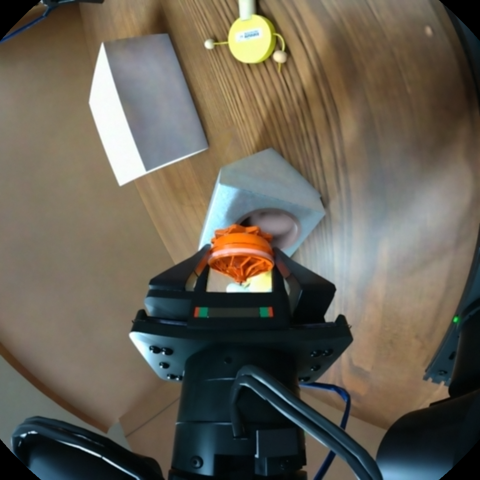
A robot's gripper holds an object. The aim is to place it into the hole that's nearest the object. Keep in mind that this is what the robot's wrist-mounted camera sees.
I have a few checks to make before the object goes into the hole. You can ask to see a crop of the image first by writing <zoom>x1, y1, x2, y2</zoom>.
<zoom>130, 120, 330, 320</zoom>
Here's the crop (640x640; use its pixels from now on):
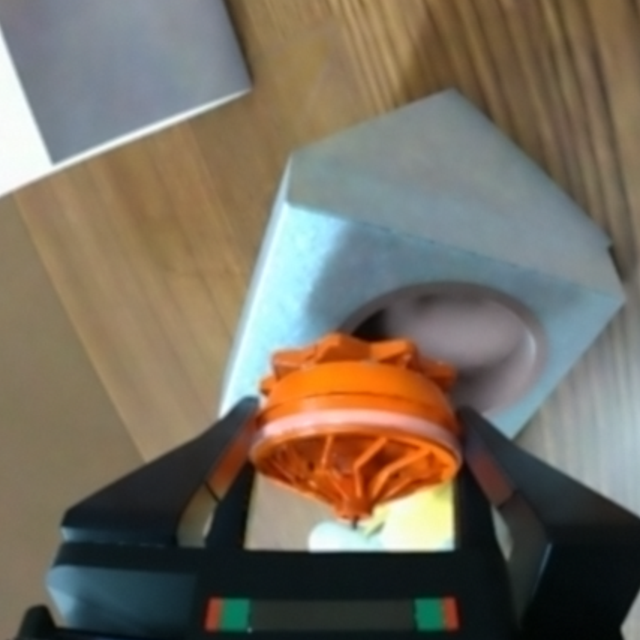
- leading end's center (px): [357, 382]
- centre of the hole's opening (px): [438, 365]
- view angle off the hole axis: 49 degrees
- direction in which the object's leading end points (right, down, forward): [0.03, -0.90, 0.44]

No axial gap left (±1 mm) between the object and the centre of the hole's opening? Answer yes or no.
no
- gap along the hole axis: 15 mm
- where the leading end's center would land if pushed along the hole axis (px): [357, 339]
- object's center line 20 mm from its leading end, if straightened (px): [358, 446]

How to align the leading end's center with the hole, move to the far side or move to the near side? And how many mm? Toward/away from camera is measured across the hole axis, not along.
12 mm to the far side

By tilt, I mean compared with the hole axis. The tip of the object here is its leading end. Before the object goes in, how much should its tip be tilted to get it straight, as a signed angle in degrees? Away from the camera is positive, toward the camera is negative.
+14°

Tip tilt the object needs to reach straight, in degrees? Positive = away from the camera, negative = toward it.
+14°

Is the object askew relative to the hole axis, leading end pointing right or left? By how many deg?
3 degrees right

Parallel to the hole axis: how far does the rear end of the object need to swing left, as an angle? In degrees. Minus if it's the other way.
-3
